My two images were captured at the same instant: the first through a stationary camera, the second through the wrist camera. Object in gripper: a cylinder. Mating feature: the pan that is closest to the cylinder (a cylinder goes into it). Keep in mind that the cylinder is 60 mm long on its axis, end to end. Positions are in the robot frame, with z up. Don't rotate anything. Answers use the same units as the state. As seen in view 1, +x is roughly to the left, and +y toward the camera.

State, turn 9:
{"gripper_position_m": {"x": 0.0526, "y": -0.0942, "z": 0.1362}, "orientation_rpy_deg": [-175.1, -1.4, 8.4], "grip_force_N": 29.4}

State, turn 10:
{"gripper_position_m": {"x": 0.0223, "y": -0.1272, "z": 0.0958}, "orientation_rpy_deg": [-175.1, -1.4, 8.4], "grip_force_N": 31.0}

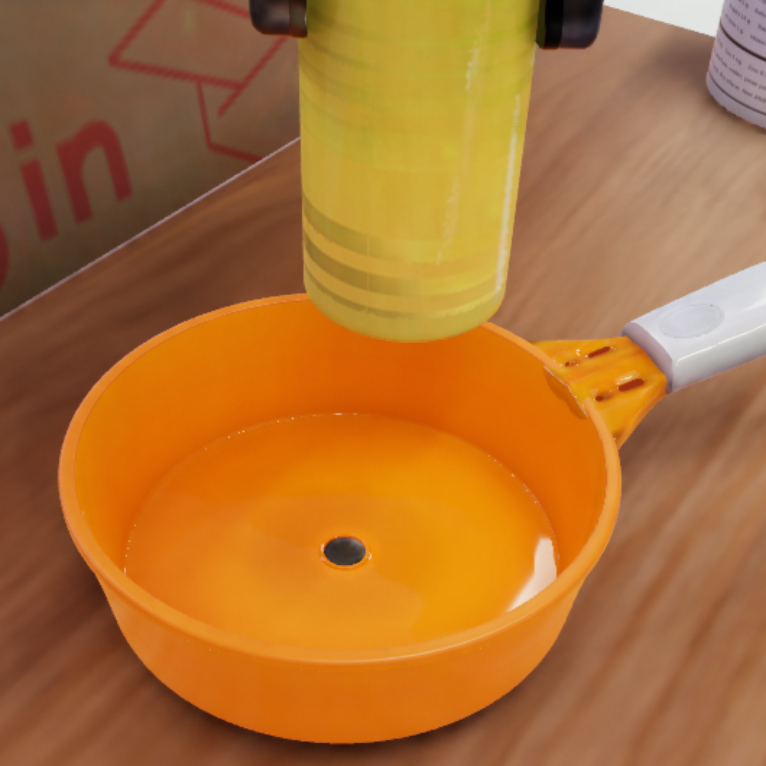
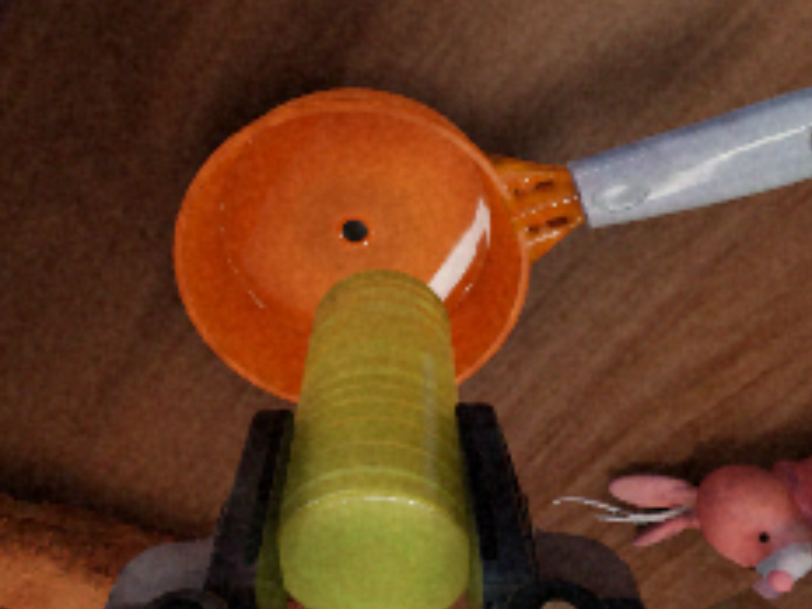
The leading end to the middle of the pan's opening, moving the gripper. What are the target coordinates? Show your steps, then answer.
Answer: Now at {"x": 0.0223, "y": -0.1272, "z": 0.0958}
Move by {"x": 0.0080, "y": 0.0042, "z": -0.0282}
x: 0.0223 + 0.0080 = 0.0303
y: -0.1272 + 0.0042 = -0.1230
z: 0.0958 - 0.0282 = 0.0676
=> {"x": 0.0303, "y": -0.1230, "z": 0.0676}

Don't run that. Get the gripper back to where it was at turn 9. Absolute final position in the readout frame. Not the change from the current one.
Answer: {"x": 0.0526, "y": -0.0942, "z": 0.1362}
